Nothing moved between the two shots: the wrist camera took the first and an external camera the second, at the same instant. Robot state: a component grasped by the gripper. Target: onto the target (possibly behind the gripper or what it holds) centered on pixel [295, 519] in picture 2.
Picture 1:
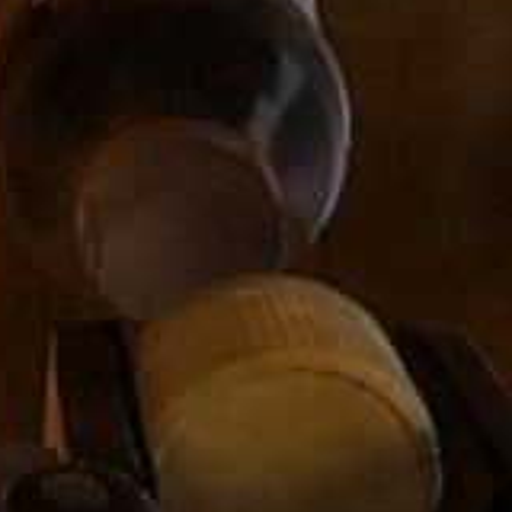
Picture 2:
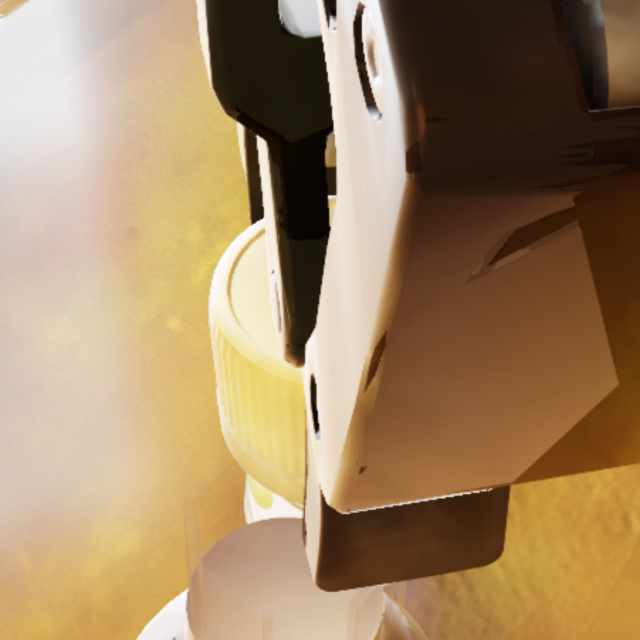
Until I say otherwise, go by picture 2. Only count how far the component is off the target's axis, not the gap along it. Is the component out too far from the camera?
Yes
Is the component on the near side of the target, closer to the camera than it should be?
No
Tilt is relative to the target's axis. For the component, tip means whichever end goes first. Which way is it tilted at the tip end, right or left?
right
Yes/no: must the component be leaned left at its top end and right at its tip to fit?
no
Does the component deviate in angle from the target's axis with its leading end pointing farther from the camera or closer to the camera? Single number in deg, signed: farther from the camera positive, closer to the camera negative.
-2
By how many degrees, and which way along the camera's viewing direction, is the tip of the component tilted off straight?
2° toward the camera
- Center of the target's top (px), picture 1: [198, 295]
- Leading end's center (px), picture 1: [256, 418]
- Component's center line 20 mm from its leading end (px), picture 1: [286, 504]
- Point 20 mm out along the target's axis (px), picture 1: [211, 373]
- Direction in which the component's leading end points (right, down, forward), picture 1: [0.00, -0.27, 0.96]
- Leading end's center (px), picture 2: [362, 403]
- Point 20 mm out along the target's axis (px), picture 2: [298, 413]
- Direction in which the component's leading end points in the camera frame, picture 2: [0.00, 0.75, 0.66]
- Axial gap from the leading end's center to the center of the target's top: 12 mm
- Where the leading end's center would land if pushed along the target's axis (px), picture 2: [357, 467]
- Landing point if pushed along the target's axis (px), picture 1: [245, 369]
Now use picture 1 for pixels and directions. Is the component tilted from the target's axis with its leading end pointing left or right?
Left
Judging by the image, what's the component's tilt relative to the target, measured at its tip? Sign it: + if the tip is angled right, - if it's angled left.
-3°
